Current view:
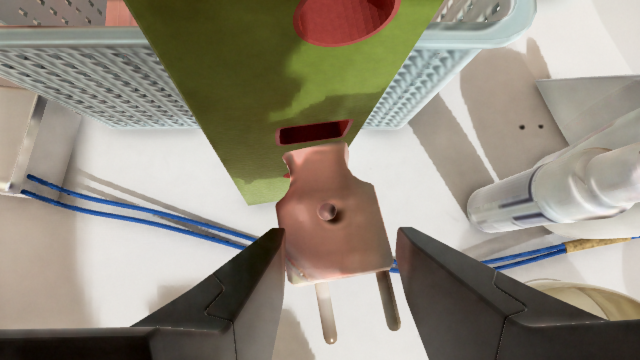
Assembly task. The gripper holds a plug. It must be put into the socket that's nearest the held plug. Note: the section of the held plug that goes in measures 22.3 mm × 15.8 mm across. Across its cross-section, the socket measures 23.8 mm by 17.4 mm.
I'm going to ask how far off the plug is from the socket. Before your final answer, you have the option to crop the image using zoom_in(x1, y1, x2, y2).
zoom_in(100, 0, 460, 360)
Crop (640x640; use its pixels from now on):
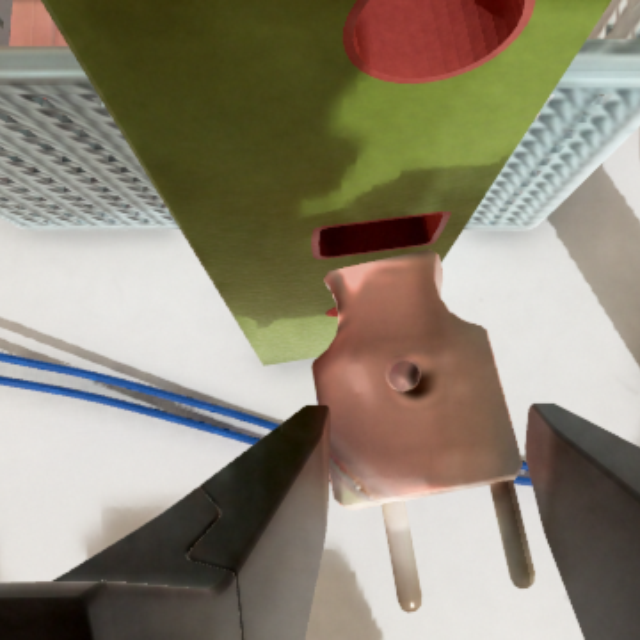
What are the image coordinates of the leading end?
[384, 272]
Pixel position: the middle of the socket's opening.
[378, 236]
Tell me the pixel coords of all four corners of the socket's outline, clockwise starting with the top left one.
[319, 228], [445, 212], [429, 243], [318, 258]
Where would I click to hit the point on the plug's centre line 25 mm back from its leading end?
[406, 396]
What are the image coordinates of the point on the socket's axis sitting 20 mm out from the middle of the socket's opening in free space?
[396, 335]
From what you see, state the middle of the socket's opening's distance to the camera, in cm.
12.3 cm
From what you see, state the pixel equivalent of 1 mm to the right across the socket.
5.1
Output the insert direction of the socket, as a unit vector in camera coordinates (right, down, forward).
[-0.18, -0.97, 0.19]
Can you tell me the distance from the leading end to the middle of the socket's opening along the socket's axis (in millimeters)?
7.4 mm
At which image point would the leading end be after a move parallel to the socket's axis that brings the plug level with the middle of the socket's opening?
[377, 236]
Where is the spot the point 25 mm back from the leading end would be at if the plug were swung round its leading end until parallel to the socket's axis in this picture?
[407, 399]
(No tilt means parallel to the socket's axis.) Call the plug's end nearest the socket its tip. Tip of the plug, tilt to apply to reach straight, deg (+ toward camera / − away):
10°
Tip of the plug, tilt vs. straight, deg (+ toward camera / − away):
-10°
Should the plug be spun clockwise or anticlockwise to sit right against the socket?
clockwise
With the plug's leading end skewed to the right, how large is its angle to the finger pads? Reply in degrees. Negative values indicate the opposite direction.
-9
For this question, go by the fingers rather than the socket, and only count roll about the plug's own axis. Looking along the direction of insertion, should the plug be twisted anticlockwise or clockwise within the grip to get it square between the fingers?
clockwise
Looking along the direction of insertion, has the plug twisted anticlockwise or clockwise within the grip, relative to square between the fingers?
anticlockwise
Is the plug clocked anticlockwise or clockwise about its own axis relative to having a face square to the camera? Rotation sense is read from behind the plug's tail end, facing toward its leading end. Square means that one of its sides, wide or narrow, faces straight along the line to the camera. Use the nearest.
anticlockwise
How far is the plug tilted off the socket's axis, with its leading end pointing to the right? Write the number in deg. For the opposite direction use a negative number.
0
